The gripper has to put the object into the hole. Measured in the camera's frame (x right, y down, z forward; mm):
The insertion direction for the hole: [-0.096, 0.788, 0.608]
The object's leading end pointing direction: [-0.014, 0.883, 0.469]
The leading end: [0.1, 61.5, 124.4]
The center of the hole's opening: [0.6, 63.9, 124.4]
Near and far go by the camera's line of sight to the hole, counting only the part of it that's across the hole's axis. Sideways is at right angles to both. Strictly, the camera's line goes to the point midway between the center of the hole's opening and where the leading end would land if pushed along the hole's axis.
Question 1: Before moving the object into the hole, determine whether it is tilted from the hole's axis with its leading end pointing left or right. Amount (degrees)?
7° right

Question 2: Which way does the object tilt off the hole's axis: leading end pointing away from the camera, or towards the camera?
towards

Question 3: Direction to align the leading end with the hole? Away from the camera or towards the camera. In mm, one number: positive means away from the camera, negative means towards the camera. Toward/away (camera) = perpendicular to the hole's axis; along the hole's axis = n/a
-1.4

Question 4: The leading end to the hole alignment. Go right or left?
right
